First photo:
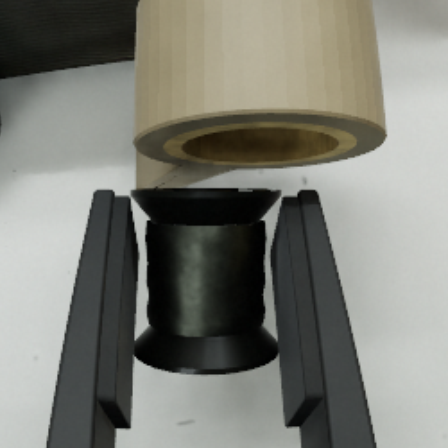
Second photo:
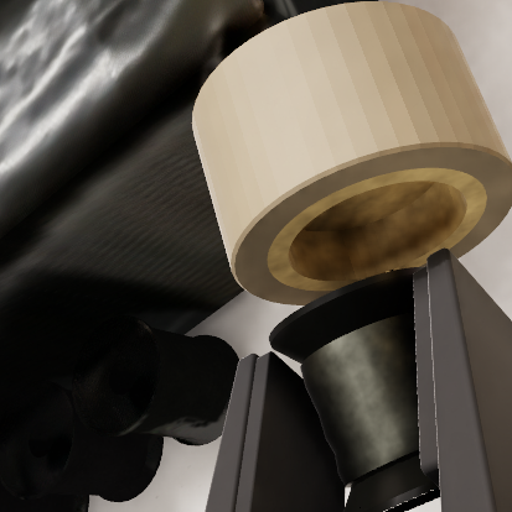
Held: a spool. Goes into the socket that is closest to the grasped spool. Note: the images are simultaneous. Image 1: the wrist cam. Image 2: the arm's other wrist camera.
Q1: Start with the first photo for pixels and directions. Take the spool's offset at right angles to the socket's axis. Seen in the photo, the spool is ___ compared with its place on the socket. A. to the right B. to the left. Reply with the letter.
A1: B
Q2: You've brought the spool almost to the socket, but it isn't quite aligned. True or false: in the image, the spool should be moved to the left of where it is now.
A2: False
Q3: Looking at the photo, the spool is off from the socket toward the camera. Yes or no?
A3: No
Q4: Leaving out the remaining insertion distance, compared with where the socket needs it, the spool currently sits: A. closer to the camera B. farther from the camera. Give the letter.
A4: B
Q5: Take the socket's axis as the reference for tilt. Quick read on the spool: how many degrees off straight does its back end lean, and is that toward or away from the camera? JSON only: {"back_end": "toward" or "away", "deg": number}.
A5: {"back_end": "away", "deg": 9}
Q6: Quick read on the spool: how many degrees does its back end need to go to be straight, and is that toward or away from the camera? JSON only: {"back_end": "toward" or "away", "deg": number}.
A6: {"back_end": "toward", "deg": 9}
